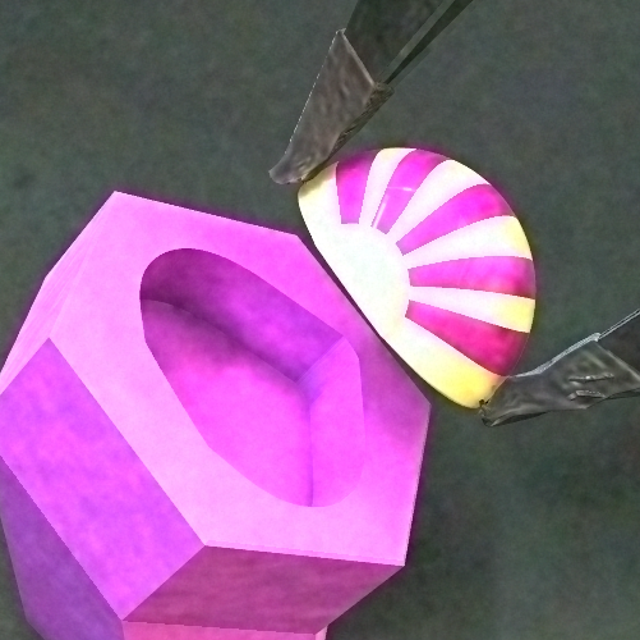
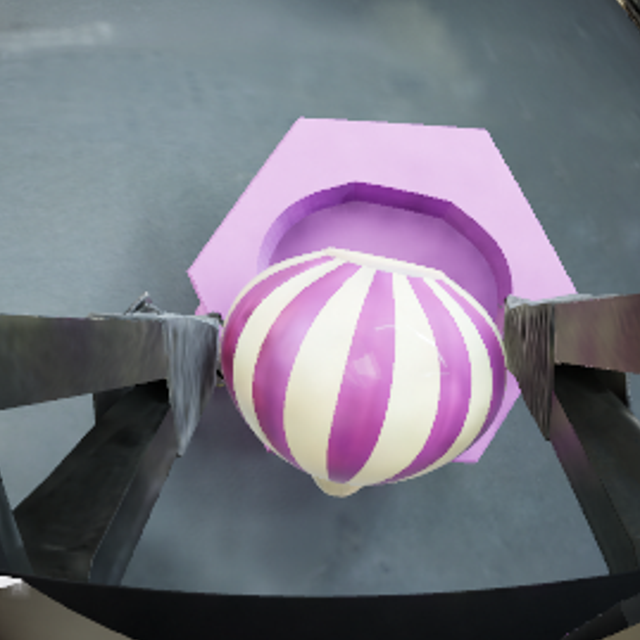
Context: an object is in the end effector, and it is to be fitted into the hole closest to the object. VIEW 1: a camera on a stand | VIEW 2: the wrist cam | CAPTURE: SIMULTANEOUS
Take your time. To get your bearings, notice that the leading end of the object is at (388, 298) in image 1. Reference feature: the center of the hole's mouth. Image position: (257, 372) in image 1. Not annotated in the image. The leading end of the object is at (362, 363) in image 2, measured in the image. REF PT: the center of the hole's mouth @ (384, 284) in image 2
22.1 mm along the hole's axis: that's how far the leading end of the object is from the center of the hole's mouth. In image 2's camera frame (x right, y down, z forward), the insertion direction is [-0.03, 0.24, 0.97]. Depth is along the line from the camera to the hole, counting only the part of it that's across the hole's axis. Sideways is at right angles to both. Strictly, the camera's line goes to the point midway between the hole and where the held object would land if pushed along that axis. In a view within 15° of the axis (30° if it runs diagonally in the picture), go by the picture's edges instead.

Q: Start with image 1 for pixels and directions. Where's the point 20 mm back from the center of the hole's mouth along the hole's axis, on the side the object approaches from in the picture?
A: (316, 314)
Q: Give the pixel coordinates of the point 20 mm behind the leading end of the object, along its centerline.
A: (463, 233)
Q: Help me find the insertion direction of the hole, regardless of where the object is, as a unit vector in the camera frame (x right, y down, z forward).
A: [-0.53, 0.54, 0.65]
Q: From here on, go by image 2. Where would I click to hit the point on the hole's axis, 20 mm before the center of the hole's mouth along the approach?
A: (388, 271)
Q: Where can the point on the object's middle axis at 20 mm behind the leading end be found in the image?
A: (362, 392)
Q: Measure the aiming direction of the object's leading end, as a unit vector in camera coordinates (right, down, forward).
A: [-0.01, -0.04, 1.00]
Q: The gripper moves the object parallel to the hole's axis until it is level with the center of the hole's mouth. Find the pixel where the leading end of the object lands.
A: (361, 365)
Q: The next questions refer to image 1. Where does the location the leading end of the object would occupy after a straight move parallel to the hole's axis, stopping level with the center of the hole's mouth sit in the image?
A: (322, 361)
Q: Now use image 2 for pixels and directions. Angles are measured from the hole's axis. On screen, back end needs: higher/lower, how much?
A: Higher, 17°
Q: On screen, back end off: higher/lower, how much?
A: Lower, 17°
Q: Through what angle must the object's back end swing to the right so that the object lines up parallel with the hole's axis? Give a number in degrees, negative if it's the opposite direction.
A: +1
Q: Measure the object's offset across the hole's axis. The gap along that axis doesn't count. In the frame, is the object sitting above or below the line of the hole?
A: Below
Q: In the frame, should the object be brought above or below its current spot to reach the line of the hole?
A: Above
